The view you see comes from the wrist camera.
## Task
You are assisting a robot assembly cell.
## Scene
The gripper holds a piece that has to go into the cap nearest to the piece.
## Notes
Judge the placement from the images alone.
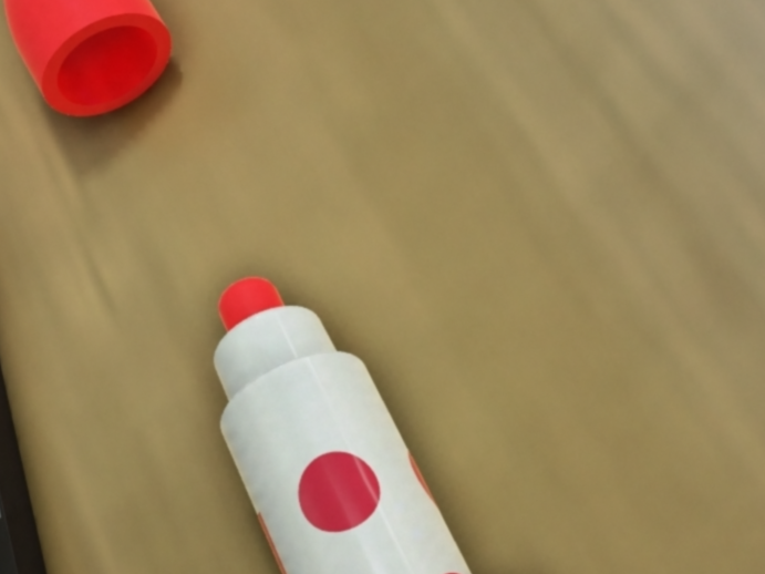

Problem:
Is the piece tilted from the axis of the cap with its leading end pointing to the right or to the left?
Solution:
right
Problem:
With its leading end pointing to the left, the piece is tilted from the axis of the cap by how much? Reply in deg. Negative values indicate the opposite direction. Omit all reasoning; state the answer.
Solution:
-5
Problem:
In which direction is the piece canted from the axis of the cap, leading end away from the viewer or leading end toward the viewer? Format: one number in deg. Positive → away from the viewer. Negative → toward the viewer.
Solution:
7
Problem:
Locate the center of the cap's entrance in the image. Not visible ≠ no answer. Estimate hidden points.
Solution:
x=108, y=66
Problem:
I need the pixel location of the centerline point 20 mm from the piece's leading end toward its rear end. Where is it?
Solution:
x=310, y=435
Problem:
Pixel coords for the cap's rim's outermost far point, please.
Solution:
x=124, y=94
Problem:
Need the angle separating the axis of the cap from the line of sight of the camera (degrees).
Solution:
53
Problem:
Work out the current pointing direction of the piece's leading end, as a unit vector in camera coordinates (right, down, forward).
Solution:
[-0.40, -0.78, 0.47]
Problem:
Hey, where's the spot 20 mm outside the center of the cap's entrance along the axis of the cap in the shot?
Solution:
x=180, y=187
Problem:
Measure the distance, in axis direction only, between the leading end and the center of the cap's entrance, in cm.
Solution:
3.57
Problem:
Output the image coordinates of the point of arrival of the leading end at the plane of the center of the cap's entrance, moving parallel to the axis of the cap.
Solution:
x=107, y=65
